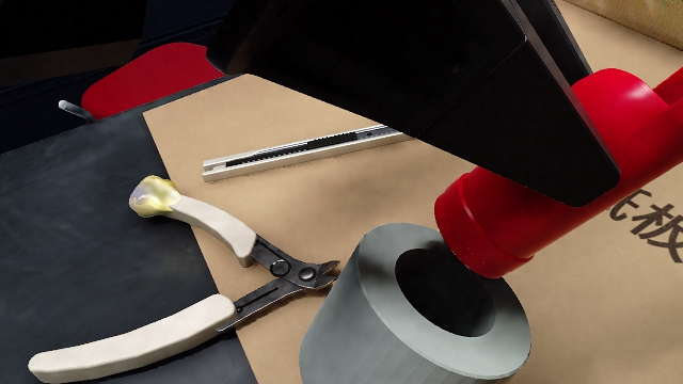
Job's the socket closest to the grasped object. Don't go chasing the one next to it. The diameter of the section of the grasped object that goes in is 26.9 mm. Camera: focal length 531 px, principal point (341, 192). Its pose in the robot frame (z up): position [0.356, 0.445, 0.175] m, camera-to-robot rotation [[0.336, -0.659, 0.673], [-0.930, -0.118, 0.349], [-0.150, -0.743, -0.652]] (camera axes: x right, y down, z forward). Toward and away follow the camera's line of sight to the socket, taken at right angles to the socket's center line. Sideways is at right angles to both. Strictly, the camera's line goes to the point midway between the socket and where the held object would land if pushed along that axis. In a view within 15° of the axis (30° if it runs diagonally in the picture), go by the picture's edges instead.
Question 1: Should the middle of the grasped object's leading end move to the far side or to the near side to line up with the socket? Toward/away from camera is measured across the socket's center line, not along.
Near side

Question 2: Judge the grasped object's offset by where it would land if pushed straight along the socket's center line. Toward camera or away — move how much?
8.6 mm toward the camera.
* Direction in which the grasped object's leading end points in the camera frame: [-0.58, 0.57, 0.57]

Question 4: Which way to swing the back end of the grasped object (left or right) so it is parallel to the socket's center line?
Left

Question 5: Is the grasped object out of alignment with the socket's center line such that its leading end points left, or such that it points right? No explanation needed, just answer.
Left
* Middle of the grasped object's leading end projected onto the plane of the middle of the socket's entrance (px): (446, 267)

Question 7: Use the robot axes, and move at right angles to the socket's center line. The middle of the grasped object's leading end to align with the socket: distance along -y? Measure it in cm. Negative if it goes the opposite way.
0.18

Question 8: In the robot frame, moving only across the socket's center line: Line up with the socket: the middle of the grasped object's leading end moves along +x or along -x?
-x
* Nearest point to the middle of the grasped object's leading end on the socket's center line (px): (471, 256)
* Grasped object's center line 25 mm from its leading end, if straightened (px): (525, 161)
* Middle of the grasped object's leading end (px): (469, 235)
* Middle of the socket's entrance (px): (445, 289)
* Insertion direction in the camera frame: [-0.40, 0.75, 0.53]
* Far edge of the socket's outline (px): (463, 265)

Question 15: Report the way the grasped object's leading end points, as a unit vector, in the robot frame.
[-0.19, 0.68, -0.71]
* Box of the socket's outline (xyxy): [395, 248, 495, 337]
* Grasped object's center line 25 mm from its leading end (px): (546, 179)
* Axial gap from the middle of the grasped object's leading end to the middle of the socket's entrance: 1.24 cm

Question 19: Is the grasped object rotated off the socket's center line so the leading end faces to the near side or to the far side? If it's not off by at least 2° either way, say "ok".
ok
